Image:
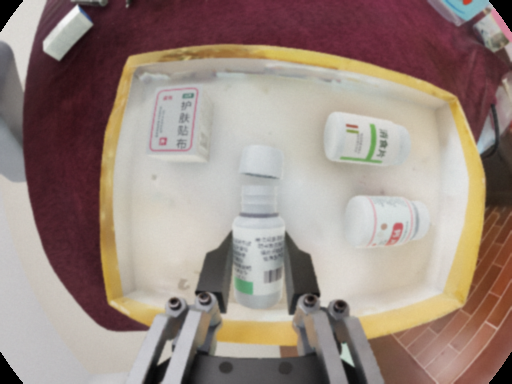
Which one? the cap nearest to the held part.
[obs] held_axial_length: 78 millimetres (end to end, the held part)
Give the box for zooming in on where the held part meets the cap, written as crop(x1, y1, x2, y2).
crop(160, 110, 360, 310)
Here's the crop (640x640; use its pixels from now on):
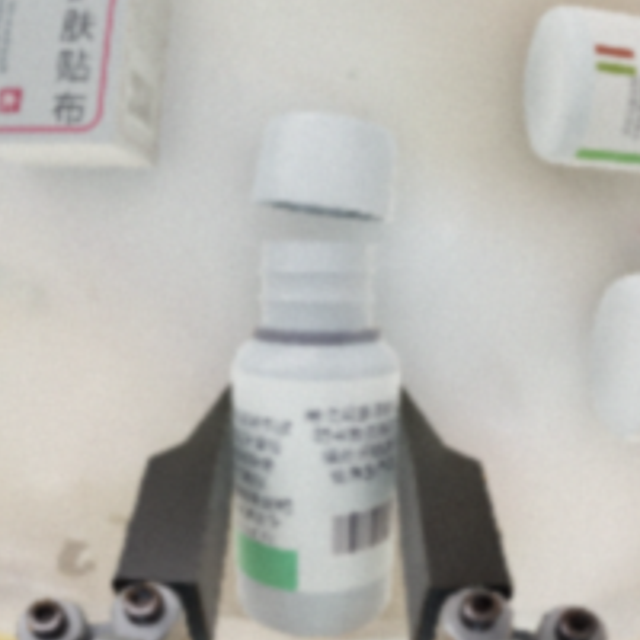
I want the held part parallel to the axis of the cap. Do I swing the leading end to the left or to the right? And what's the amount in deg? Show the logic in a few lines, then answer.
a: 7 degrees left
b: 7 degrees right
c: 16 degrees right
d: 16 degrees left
Leading end at (317, 243)
50 mm back along its center line: (314, 487)
If it were straight, that would be at (284, 484)
The difference has a component of 31.0 px to the right
At about 4.87 px/mm, that's 31.0 / 4.87 = 6.4 mm
Its tail end leans asin(6.4 / 50) = 7° that way, so its leading end points to the left
Answer: b
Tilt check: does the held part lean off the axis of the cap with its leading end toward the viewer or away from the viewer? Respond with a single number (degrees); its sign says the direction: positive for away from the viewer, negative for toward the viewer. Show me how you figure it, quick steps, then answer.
If it were straight, the held part would be seen about 89° from end-on
It's seen about 89° from end-on
Its tail end leans 89 - 89 = 0°
Answer: 0
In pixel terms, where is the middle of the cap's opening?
(321, 211)
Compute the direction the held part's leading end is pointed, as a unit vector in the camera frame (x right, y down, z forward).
[0.01, -1.00, 0.00]
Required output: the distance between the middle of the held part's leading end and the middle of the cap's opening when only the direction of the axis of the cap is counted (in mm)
6.5 mm
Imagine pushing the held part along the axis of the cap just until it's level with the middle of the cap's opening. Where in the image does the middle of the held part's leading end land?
(321, 210)
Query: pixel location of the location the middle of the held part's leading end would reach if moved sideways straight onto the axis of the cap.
(317, 243)
